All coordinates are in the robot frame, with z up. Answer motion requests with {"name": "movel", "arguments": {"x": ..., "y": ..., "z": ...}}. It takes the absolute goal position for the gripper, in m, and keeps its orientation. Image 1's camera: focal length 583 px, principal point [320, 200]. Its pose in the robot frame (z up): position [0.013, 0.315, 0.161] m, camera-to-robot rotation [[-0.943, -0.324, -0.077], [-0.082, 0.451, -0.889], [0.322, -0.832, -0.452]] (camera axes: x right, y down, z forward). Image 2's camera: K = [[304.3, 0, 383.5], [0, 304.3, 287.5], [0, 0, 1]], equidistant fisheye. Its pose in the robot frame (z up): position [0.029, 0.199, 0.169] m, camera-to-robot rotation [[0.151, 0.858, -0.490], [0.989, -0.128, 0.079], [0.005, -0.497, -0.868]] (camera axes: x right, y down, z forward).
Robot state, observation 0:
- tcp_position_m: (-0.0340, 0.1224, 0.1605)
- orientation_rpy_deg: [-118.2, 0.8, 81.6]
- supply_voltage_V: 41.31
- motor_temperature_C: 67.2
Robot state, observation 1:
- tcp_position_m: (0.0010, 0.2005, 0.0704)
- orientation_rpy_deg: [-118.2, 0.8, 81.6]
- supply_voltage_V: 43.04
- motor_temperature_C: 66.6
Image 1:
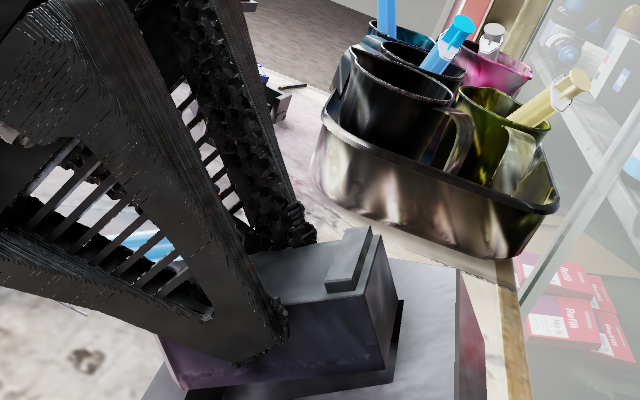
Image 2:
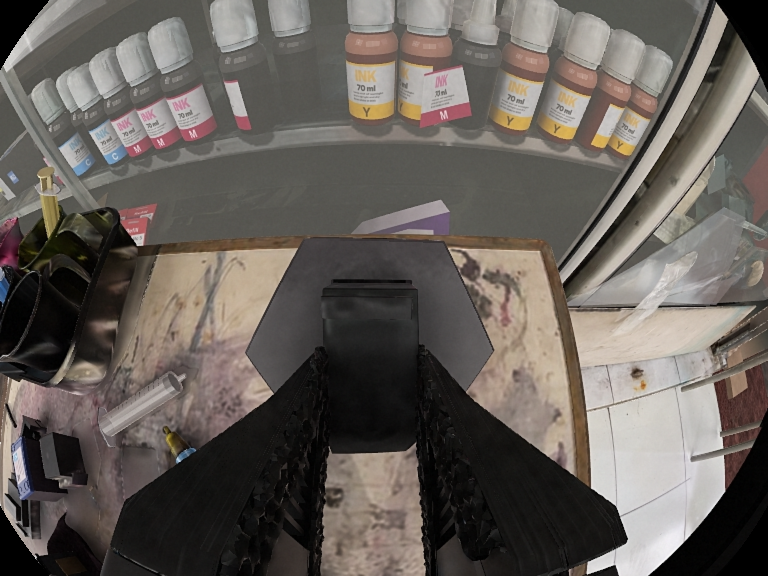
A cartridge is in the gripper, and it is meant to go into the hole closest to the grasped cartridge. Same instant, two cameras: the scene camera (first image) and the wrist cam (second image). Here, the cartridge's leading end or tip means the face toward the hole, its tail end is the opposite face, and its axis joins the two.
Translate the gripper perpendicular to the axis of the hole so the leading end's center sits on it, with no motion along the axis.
{"name": "movel", "arguments": {"x": 0.0010, "y": 0.2005, "z": 0.0704}}

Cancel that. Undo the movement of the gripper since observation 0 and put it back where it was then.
{"name": "movel", "arguments": {"x": -0.0340, "y": 0.1224, "z": 0.1605}}

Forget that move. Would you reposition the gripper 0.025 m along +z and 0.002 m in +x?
{"name": "movel", "arguments": {"x": 0.0030, "y": 0.2005, "z": 0.0954}}
